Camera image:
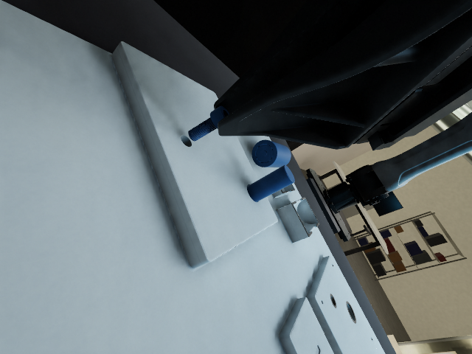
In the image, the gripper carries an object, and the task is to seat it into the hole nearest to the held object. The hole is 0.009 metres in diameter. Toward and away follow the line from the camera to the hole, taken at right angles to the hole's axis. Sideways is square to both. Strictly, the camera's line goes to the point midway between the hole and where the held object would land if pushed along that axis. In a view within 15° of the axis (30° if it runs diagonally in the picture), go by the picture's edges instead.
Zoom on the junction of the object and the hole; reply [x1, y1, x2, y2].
[140, 70, 240, 170]
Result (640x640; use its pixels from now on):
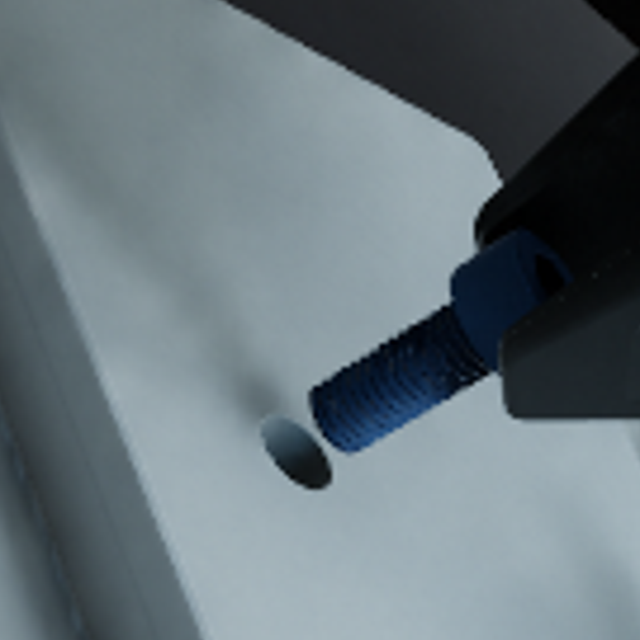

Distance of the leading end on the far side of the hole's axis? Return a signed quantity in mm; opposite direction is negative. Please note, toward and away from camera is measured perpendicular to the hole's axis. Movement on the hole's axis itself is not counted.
0

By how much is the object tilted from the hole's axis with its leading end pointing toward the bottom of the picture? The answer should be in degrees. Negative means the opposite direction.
-7

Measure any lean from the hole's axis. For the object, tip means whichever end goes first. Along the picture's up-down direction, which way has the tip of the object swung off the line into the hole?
Upward

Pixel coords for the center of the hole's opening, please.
(297, 451)

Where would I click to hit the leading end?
(333, 421)

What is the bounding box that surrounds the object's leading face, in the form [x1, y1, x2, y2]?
[306, 386, 360, 456]

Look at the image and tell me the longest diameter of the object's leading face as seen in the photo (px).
80 px

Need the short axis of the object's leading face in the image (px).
38 px

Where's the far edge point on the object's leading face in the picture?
(348, 409)

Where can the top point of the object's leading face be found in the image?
(310, 387)

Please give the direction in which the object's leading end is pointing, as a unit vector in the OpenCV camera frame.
[-0.83, 0.38, 0.41]

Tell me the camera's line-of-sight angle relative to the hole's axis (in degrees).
58°

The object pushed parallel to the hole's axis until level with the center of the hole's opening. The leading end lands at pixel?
(298, 450)

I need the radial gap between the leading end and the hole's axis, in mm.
0 mm
